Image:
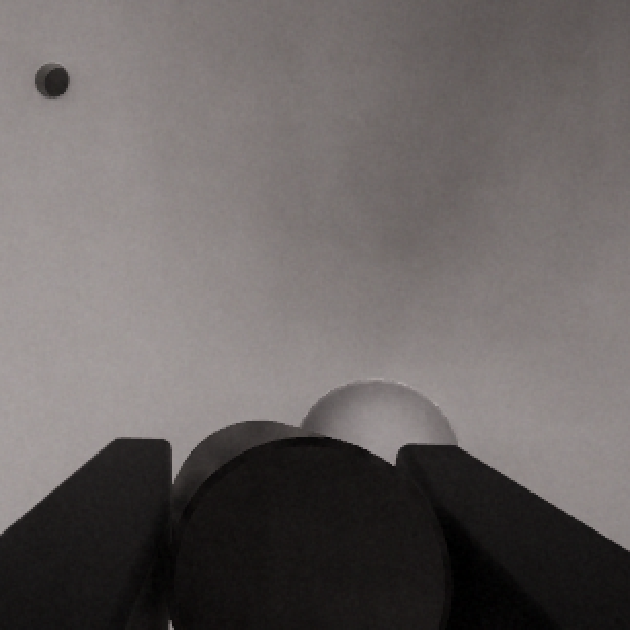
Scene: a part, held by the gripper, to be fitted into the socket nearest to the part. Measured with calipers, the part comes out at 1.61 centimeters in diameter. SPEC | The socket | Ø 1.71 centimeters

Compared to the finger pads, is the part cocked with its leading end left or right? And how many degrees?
0.6 deg right
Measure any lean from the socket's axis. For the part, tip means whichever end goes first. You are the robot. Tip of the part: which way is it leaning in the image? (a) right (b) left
b
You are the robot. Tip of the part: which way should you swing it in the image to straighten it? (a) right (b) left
a
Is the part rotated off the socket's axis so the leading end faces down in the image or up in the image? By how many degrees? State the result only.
5.9 deg down
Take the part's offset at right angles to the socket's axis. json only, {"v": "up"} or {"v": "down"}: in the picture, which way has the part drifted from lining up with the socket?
{"v": "down"}
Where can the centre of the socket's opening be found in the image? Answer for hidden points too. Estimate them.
(375,462)
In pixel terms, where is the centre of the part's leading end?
(260,512)
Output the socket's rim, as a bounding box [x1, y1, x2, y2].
[293, 379, 460, 545]
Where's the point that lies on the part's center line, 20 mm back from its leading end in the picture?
(275,533)
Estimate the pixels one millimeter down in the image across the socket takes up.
9.7
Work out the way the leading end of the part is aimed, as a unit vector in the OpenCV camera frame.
[0.01, 0.11, 0.99]
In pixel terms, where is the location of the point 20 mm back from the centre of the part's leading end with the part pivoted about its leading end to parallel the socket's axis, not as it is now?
(233,560)
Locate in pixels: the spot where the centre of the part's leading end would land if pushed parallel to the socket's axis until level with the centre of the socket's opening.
(284,468)
